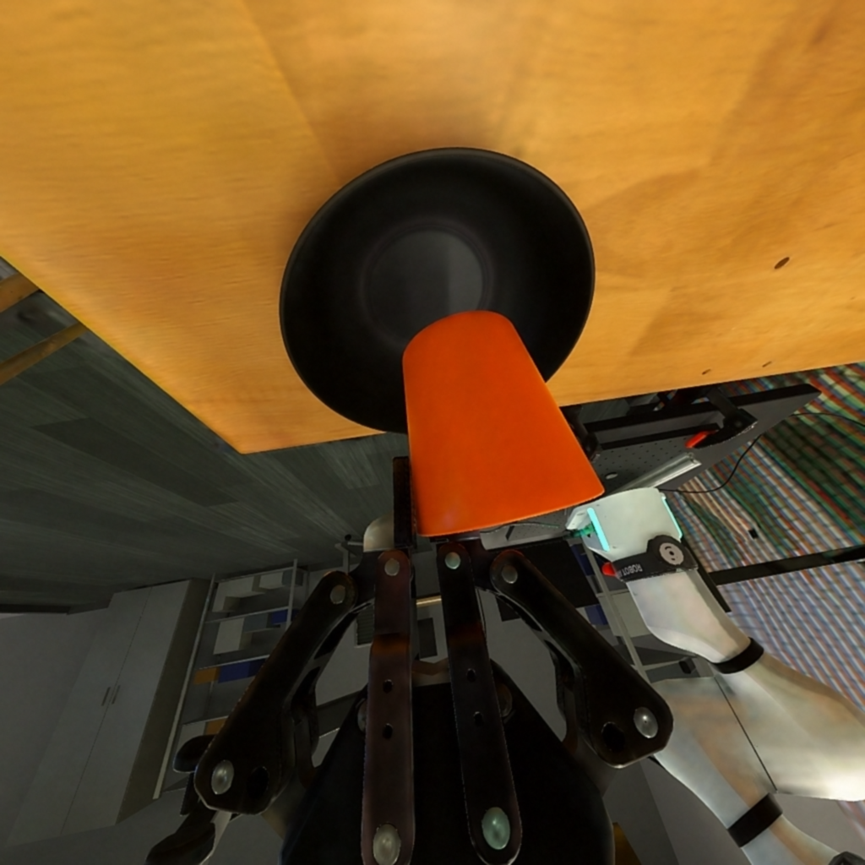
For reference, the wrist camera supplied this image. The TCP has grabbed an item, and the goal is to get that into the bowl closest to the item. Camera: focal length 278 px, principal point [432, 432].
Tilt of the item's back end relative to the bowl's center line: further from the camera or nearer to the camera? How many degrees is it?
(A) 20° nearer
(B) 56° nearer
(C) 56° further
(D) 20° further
D
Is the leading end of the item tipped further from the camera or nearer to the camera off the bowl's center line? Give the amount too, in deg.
20° nearer
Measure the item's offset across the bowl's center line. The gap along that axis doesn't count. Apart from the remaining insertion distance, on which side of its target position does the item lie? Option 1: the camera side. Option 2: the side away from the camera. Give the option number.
1
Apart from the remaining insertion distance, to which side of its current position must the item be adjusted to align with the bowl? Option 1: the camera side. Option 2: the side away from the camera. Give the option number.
2
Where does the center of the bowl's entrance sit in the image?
[442, 352]
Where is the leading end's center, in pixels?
[456, 345]
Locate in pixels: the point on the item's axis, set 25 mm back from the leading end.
[469, 390]
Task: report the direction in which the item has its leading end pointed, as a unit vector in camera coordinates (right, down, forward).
[-0.24, -0.94, 0.24]
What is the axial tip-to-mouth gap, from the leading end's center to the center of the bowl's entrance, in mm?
16.3
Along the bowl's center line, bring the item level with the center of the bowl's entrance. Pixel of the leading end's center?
[450, 326]
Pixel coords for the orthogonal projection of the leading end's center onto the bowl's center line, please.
[447, 371]
